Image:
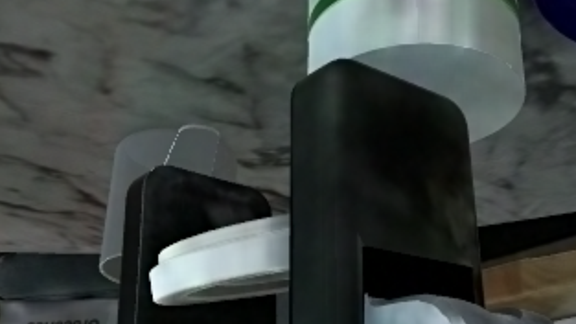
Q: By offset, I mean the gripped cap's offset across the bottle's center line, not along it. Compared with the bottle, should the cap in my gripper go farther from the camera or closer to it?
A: It should go farther from the camera.

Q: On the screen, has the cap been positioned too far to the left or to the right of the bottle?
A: It has been positioned too far to the left.

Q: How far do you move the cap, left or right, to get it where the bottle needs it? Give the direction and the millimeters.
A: 17.2 mm right

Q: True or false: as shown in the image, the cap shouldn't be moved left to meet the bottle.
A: True

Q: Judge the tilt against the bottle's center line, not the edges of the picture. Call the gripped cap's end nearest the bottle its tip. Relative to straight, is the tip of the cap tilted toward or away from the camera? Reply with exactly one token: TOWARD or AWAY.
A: TOWARD

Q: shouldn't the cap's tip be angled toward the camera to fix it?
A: no

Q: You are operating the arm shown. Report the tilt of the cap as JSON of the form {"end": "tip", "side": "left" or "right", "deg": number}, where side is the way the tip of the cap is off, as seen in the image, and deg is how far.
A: {"end": "tip", "side": "left", "deg": 10.5}

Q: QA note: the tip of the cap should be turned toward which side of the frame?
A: Right

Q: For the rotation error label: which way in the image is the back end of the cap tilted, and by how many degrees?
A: Right, 10.5°
